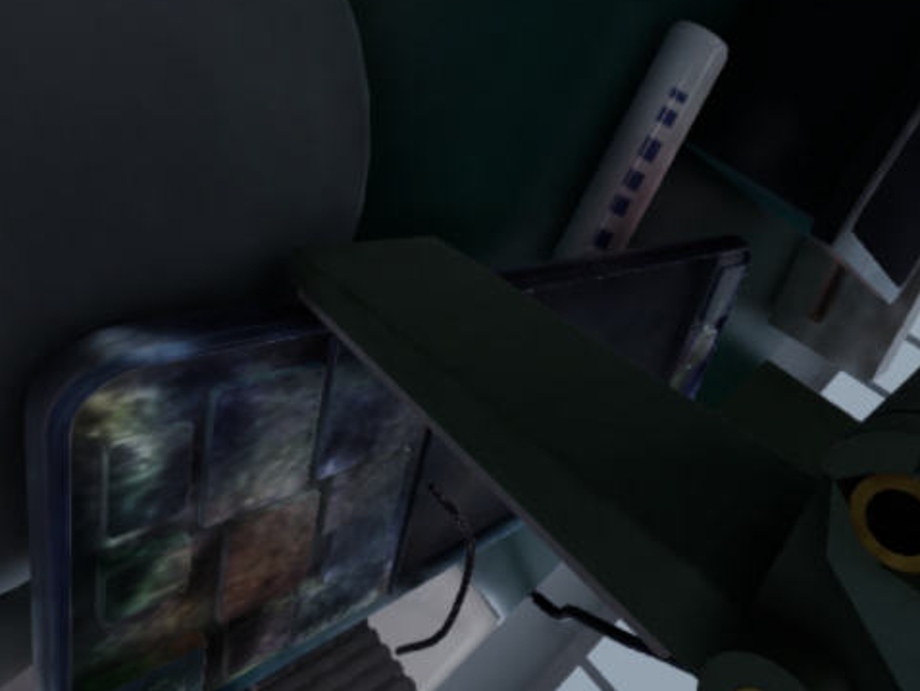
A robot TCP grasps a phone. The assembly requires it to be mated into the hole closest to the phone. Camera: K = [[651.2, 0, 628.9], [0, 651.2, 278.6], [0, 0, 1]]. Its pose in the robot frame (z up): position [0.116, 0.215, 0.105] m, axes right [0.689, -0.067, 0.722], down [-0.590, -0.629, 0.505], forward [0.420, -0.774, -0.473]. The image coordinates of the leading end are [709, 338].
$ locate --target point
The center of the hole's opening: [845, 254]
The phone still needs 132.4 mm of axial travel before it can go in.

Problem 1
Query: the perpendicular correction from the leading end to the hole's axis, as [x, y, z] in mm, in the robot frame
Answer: [9.5, 13.1, -7.1]
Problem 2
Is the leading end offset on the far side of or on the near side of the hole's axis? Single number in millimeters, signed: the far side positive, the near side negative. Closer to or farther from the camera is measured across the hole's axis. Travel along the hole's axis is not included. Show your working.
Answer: Leading end at [709, 338], hole at [845, 254]
Gap along the axis ≈ 132.4 mm
Pushed straight in, it lands at [843, 290]
Its miss has a component of 13.9 px to the far side
Scale that way ≈ 2.01 px/mm
Offset = 13.9 / 2.01 = 6.9 mm
Answer: 6.9
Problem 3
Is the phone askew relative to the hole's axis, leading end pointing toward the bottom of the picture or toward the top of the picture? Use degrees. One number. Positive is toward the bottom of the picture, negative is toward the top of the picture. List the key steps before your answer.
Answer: Leading end at [709, 338]
50 mm back along its center line: [618, 374]
If it were straight, that would be at [616, 371]
The difference has a component of 3.2 px toward the bottom of the picture
At about 3.72 px/mm, that's 3.2 / 3.72 = 0.9 mm
Its rear end leans asin(0.9 / 50) = 1° that way, so its leading end points toward the top of the picture
Answer: -1
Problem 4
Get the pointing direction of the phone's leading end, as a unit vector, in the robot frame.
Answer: [0.81, -0.58, -0.02]
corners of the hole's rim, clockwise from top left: [873, 178], [890, 185], [820, 325], [805, 317]
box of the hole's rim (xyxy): [805, 178, 890, 325]
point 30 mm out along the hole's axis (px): [823, 259]
